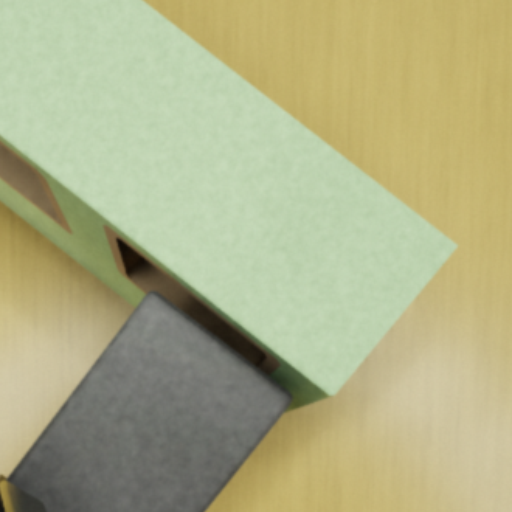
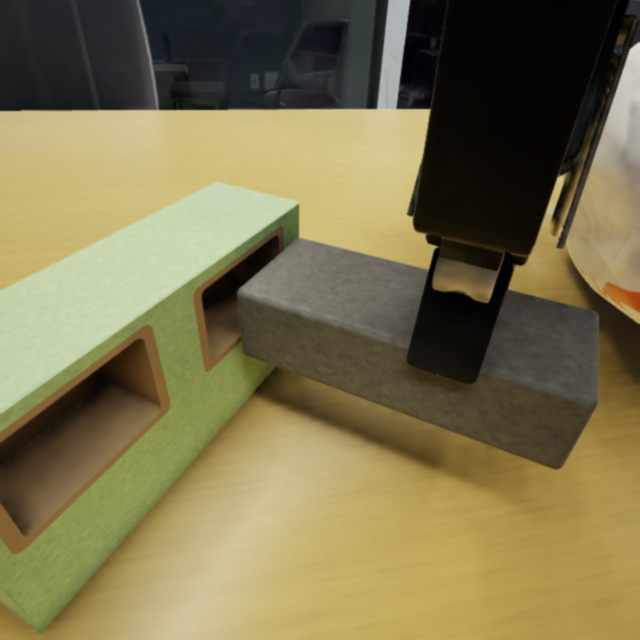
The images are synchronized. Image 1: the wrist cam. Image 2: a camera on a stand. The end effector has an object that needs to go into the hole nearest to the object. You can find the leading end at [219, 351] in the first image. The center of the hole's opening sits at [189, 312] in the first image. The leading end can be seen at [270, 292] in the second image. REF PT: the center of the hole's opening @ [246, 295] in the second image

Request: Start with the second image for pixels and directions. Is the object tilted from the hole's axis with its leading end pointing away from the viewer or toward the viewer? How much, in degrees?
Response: 0 degrees

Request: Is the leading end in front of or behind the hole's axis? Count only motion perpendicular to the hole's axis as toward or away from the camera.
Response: Behind

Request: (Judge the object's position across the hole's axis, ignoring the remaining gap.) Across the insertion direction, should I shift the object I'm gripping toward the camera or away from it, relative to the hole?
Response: I should shift it toward the camera.

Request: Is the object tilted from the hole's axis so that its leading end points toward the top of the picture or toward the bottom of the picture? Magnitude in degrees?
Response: Down, 1 degree

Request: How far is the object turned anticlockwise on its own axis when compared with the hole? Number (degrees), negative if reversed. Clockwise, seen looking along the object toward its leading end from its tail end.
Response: 0
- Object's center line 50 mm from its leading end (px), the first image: [118, 484]
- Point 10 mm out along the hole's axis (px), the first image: [168, 340]
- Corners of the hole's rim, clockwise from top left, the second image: [200, 291], [278, 233], [280, 298], [211, 364]
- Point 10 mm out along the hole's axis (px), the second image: [267, 302]
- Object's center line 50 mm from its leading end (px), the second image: [381, 326]
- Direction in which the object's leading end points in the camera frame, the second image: [-0.90, -0.28, 0.34]
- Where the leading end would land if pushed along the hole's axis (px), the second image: [265, 291]
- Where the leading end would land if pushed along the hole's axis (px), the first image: [224, 345]

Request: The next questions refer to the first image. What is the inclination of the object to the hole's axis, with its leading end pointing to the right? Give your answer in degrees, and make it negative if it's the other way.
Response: -1
